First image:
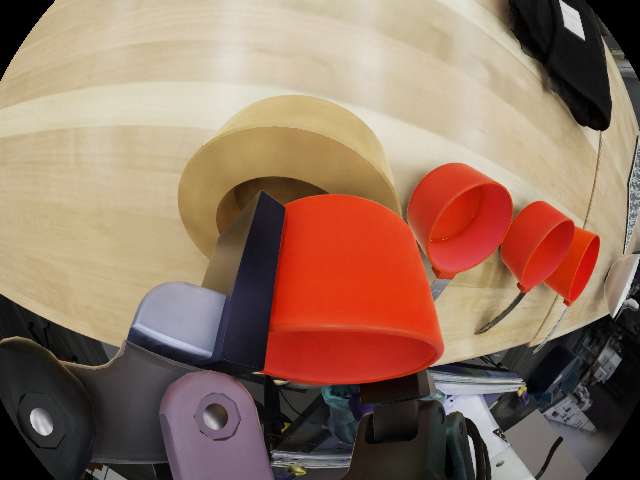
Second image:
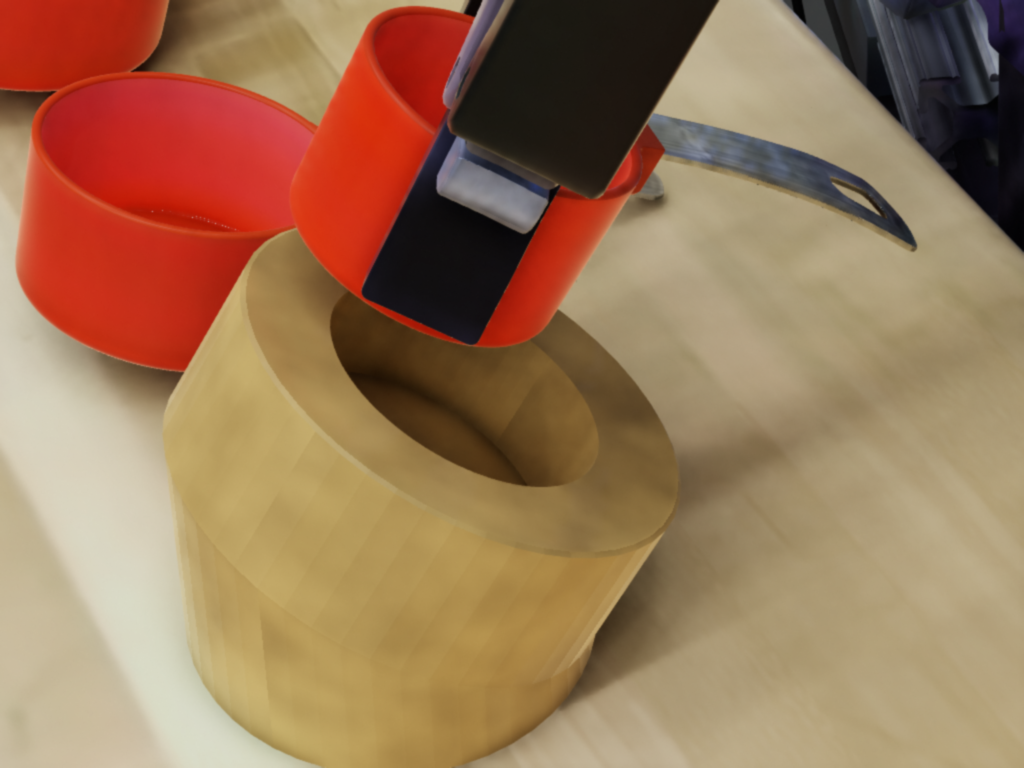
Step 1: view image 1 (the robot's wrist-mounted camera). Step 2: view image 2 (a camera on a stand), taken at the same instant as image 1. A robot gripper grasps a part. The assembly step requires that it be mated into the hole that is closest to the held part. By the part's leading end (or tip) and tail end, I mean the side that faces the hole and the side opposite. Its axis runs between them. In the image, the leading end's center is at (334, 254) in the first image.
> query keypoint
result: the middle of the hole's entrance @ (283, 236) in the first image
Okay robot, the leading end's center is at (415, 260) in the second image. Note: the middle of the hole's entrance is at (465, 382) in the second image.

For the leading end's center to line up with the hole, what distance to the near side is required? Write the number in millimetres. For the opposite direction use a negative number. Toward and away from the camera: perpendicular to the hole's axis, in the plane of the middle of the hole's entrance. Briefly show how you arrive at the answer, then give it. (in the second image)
The second image: leading end at (415, 260), hole at (465, 382)
The first image: leading end at (334, 254), hole at (283, 236)
Let g be the gap along the axis, d the offset away from the second image's camera, and s the offset to the right in the second image
s ≈ -18.6 mm
In the second image it looks 13.2 mm out along the axis: 0.87 g + 0.49 d + 0.01 s = 13.2
In the first image it looks 16.7 mm across the axis (right is positive): 0.78 d - 0.62 s = 16.7
Solving: g = 11.7 mm, d = 6.6 mm
So: 6.6
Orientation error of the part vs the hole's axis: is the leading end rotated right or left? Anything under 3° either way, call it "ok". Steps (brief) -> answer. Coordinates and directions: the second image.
Leading end at (415, 260)
10 mm back along its center line: (440, 216)
If it were straight, that would be at (441, 217)
The difference has a component of 1.3 px left
At about 5.8 px/mm, that's 1.3 / 5.8 = 0.2 mm
Its tail end leans asin(0.2 / 10) = 1° that way, so its leading end points right
So: ok
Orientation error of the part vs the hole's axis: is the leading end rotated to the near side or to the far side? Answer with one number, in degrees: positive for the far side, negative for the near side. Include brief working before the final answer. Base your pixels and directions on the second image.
If it were straight, the part would be seen about 62° from end-on
It's seen about 63° from end-on
Its tail end leans 63 - 62 = 1° to the far side, so its leading end points to the near side
So: -1
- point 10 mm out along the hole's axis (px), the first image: (278, 257)
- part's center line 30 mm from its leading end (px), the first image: (331, 347)
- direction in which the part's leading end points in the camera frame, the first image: [0.05, -0.74, 0.67]
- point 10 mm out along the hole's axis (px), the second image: (492, 339)
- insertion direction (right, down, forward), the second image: [-0.47, 0.74, 0.48]
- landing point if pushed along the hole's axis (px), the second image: (384, 310)
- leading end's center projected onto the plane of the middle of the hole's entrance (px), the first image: (335, 228)
